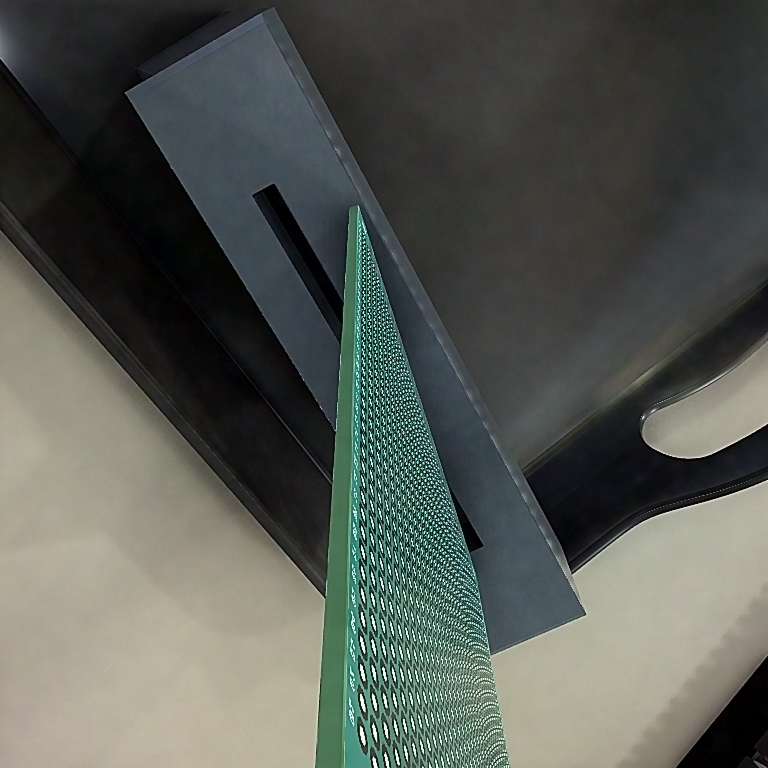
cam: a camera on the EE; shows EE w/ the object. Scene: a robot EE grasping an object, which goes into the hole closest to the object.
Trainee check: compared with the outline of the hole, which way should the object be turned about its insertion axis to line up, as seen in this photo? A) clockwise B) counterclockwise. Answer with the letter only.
B
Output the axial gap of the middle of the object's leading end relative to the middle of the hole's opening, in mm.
0.4
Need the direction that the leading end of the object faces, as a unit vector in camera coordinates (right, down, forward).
[-0.02, -0.42, 0.91]
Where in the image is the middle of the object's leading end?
(418, 408)
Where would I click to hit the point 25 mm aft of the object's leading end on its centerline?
(427, 478)
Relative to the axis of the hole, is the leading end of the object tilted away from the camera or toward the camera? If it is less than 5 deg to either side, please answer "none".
none
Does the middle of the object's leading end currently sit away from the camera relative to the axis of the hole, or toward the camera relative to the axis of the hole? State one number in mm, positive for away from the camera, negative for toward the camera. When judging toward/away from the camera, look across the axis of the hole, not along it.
+5.2
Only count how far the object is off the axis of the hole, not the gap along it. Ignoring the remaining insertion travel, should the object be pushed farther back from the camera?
No.
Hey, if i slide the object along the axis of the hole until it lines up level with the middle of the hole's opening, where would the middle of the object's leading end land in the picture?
(418, 408)
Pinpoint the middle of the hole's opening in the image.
(378, 386)
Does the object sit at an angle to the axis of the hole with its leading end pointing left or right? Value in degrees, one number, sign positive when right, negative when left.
+0.9
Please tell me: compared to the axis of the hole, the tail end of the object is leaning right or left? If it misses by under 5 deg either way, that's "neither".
neither
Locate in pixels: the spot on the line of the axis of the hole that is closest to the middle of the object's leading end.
(378, 387)
